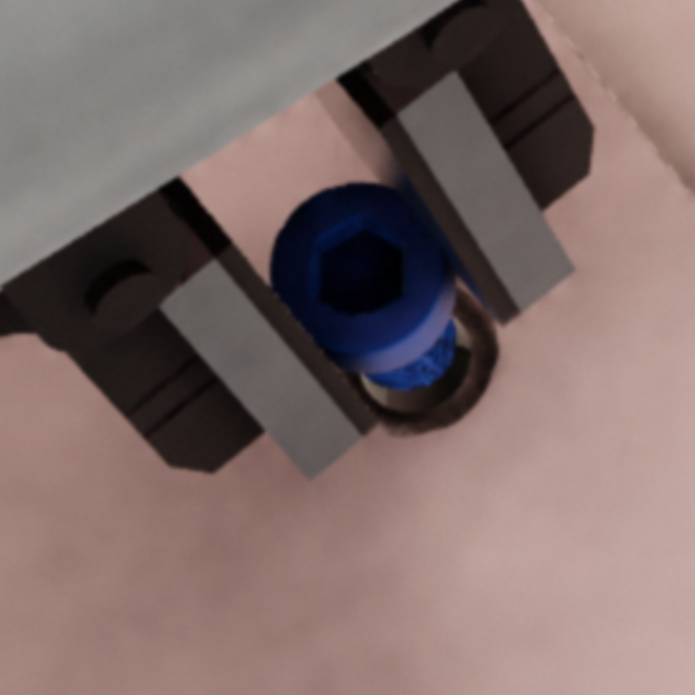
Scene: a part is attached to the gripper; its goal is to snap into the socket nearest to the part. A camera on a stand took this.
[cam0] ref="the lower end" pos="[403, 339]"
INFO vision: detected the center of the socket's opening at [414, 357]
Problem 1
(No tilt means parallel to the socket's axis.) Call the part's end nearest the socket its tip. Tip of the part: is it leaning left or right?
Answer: Left.
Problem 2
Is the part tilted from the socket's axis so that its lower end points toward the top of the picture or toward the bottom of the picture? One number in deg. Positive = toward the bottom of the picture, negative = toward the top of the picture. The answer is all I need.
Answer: -9
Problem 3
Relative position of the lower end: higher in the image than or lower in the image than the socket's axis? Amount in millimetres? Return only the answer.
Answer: 0.3 mm higher
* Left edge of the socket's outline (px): [357, 361]
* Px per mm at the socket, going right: 12.8
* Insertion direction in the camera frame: [0.22, 0.31, 0.92]
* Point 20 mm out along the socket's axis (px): [356, 270]
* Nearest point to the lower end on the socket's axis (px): [404, 342]
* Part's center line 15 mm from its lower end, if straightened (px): [358, 273]
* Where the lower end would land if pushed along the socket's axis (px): [412, 353]
